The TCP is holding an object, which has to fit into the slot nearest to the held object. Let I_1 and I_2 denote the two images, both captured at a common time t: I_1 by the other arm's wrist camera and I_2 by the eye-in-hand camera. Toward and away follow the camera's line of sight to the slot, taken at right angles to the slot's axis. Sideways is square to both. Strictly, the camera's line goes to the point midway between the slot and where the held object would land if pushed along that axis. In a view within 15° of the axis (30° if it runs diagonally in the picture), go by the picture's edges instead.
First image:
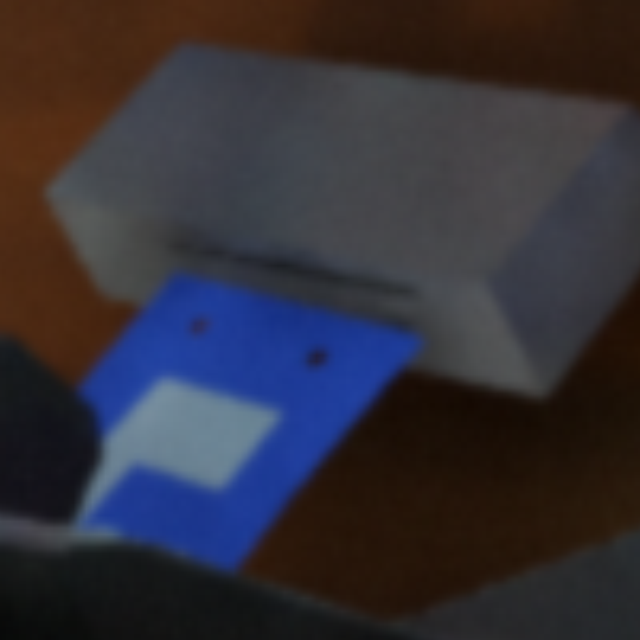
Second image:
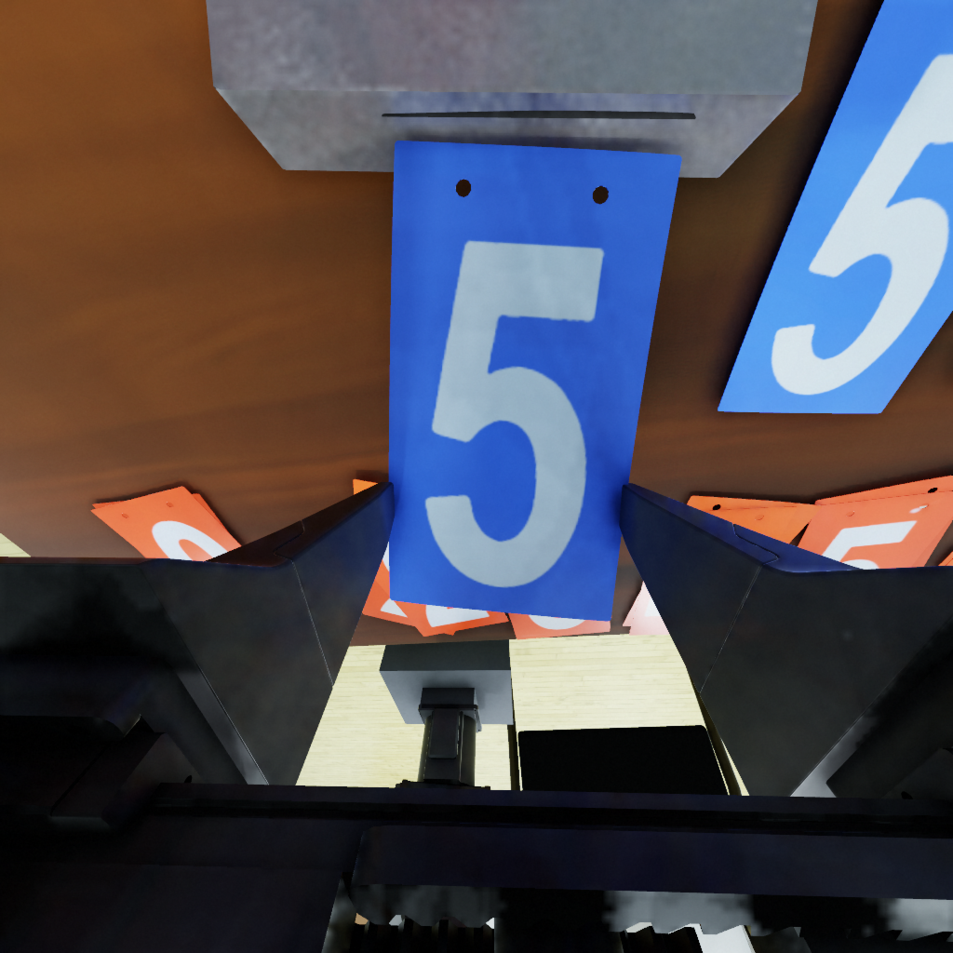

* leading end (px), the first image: (293, 299)
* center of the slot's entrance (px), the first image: (284, 266)
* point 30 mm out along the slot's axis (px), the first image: (191, 381)
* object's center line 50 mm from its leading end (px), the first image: (136, 495)
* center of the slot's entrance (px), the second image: (536, 114)
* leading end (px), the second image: (535, 143)
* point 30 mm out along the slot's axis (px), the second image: (527, 245)
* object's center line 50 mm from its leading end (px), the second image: (520, 338)
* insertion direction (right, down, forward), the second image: [0.04, -0.98, -0.18]
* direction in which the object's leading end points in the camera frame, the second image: [0.06, -0.98, -0.18]
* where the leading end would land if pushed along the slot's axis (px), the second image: (536, 133)
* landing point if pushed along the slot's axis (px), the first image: (300, 290)

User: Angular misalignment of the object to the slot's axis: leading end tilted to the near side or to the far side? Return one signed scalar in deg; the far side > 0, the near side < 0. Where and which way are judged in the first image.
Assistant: -1

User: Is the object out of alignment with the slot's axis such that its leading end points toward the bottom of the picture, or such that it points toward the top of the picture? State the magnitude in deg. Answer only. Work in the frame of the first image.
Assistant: 0°
